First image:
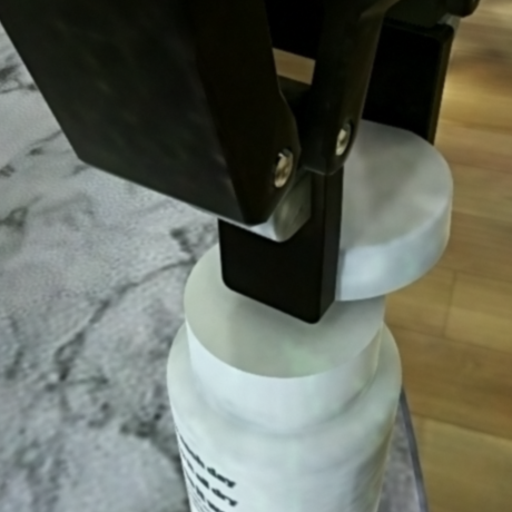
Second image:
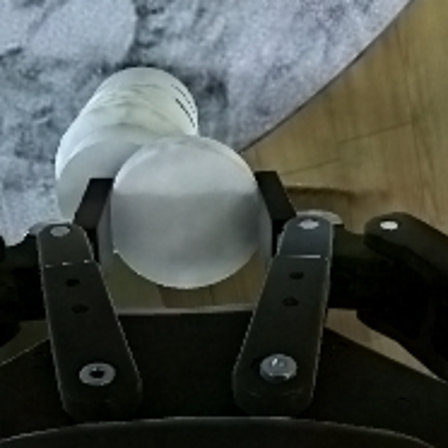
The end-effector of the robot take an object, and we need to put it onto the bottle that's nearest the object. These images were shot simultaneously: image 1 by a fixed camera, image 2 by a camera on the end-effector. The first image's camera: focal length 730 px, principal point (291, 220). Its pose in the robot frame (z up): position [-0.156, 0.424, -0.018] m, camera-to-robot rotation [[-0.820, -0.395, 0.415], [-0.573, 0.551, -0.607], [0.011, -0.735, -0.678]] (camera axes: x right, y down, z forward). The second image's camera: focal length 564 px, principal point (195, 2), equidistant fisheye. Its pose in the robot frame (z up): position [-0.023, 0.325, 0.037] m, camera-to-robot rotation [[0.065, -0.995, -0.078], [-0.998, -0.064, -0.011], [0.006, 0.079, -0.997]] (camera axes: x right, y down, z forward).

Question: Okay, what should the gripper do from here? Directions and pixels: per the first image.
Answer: Tilt the object's rear end 4 deg to the right and 2 deg toward the viewer, pivoting on its leading end. Move the object 10.7 mm to the left and 18.4 mm toward the viewer. Then push it straight on.
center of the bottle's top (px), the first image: (284, 292)
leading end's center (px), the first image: (339, 223)
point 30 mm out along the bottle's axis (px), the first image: (285, 177)
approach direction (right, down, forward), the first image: [-0.01, 0.73, 0.68]
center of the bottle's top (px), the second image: (118, 199)
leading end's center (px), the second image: (185, 206)
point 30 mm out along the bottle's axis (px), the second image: (105, 244)
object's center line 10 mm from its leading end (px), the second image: (185, 217)
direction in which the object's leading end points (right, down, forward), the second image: [-0.01, 0.01, 1.00]
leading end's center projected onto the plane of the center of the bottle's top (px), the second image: (185, 202)
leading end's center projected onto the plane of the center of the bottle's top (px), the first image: (338, 232)
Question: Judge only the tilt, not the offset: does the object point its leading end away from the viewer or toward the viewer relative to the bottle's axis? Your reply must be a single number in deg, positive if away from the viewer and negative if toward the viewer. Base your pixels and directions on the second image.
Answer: 5
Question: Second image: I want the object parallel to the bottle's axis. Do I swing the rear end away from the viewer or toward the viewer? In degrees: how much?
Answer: away, 5 deg
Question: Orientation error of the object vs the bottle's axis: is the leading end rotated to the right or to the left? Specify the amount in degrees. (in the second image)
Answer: right, 1 deg
